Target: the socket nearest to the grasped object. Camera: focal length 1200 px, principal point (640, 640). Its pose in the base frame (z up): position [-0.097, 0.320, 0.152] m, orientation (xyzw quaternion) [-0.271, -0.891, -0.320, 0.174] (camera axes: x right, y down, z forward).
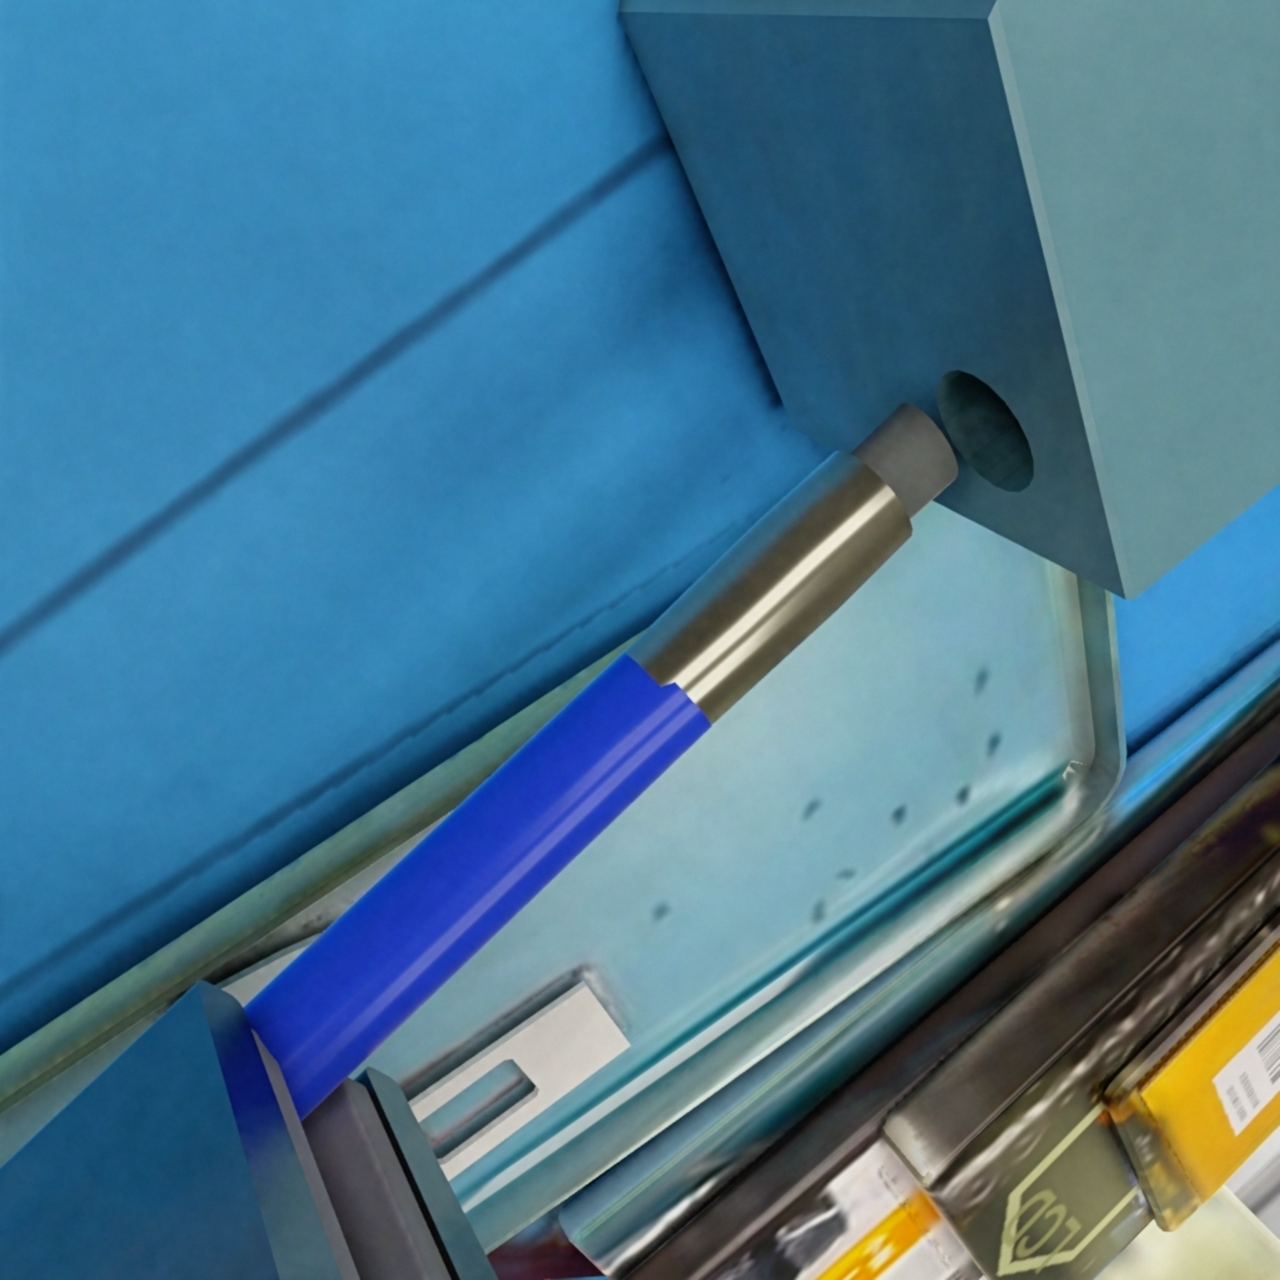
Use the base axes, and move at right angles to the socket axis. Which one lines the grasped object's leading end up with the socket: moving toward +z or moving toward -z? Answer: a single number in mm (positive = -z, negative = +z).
-4.6
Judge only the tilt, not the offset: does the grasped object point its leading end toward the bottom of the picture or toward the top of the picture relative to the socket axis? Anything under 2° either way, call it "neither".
up
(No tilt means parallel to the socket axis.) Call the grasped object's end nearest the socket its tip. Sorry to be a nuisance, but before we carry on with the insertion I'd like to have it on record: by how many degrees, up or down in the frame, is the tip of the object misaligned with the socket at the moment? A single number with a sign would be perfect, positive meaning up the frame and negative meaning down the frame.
+6°
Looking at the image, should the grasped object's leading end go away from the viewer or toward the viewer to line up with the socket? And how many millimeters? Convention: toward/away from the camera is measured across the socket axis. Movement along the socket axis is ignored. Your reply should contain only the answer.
toward, 4.5 mm
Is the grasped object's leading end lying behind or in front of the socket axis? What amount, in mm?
behind, 4.5 mm
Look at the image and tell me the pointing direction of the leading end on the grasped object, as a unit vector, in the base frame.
[-0.99, -0.12, -0.04]
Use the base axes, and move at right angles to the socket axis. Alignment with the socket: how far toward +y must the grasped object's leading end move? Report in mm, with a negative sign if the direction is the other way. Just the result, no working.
-1.7
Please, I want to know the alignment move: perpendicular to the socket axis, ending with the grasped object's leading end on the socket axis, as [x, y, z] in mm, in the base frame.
[0.0, -1.7, 4.6]
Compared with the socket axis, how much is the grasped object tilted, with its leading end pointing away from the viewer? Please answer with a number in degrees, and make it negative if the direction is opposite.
-3
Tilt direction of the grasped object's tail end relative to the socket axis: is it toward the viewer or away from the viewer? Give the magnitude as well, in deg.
away, 3°
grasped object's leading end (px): (927, 442)
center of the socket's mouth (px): (983, 432)
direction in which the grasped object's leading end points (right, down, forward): [0.73, -0.68, 0.08]
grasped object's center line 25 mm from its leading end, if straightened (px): (669, 636)
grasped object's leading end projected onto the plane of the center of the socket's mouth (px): (946, 428)
